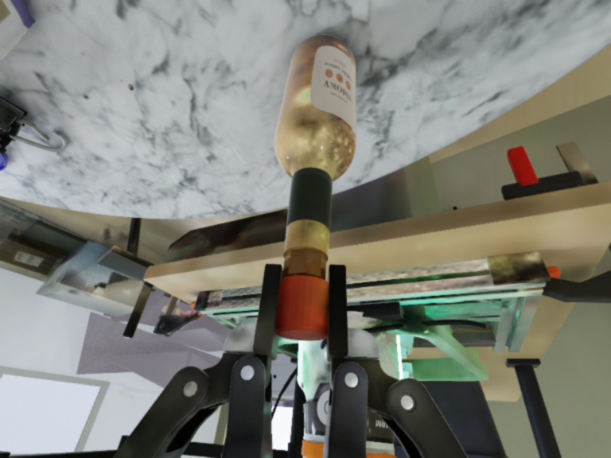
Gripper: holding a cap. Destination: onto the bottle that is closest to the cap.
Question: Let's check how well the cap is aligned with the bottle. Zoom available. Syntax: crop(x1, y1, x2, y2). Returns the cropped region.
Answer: crop(250, 260, 360, 370)
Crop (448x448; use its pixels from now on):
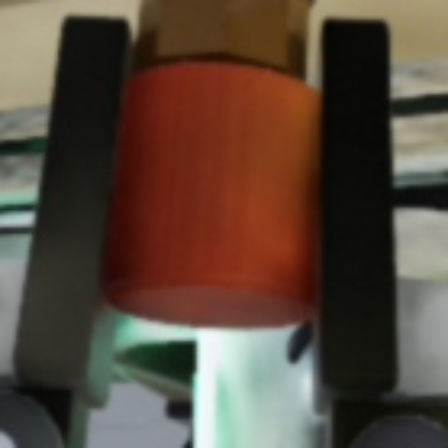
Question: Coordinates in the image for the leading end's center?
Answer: (225, 103)
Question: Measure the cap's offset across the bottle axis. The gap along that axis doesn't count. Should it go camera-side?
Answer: Yes.
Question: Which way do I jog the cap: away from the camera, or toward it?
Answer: toward
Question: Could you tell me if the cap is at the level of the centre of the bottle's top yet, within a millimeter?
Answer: yes
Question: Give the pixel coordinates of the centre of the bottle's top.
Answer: (219, 88)
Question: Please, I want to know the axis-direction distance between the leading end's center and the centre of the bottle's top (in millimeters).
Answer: 0.7 mm
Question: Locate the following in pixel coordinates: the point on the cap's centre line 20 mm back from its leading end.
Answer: (211, 293)
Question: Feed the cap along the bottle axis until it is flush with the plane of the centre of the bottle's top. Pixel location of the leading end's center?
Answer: (226, 97)
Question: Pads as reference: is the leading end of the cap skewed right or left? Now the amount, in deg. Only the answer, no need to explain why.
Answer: right, 1 degree
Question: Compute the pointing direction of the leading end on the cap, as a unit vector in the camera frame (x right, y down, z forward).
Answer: [0.07, -0.85, 0.53]
